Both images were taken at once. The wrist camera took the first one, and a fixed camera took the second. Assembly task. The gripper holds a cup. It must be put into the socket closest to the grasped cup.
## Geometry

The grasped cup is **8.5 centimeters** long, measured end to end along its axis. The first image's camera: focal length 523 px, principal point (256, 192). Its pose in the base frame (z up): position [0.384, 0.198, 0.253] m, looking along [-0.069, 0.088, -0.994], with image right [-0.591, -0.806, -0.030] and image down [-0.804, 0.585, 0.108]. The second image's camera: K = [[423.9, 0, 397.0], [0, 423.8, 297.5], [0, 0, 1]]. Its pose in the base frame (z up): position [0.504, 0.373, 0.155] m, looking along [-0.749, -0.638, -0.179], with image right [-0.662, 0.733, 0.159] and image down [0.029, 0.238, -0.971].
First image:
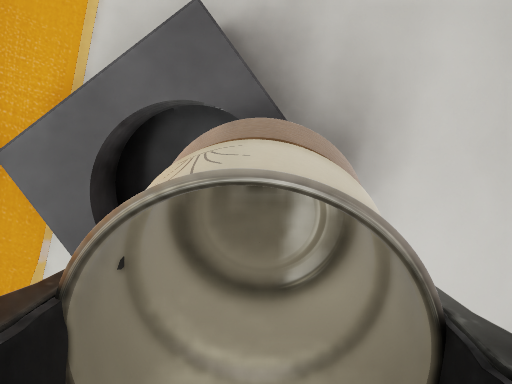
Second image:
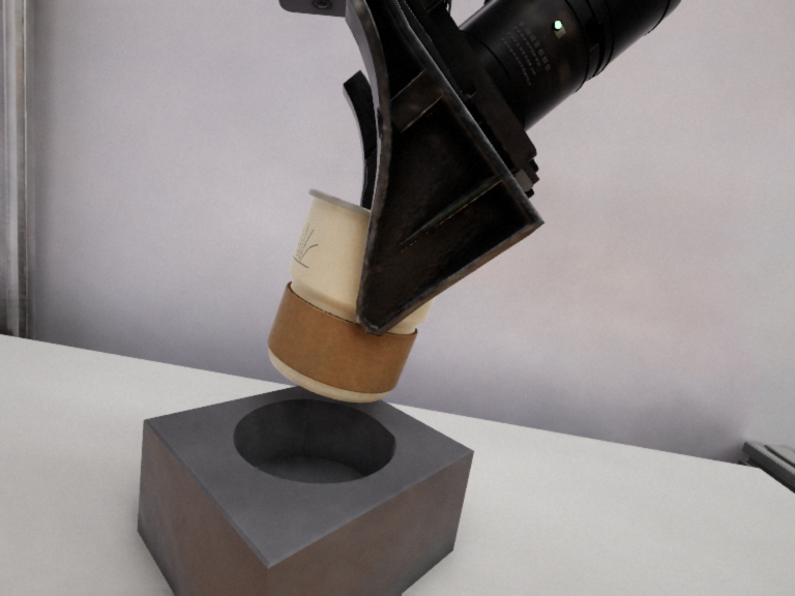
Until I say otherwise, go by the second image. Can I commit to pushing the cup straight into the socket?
Not yet. Tilt the cup's tail end 12° left, pivoting on its leading end. Move the cup 1.1 mm left and 31.0 mm toward the camera. Then push it straight in.
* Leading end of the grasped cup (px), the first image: (262, 212)
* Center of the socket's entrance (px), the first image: (182, 194)
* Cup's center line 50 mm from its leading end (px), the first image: (254, 280)
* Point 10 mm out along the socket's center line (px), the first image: (177, 197)
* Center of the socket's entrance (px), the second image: (317, 433)
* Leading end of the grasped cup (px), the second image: (328, 373)
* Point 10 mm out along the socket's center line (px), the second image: (320, 413)
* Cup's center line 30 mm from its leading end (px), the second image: (348, 320)
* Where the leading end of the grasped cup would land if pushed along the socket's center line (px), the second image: (324, 404)
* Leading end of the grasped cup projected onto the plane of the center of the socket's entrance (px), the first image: (262, 205)
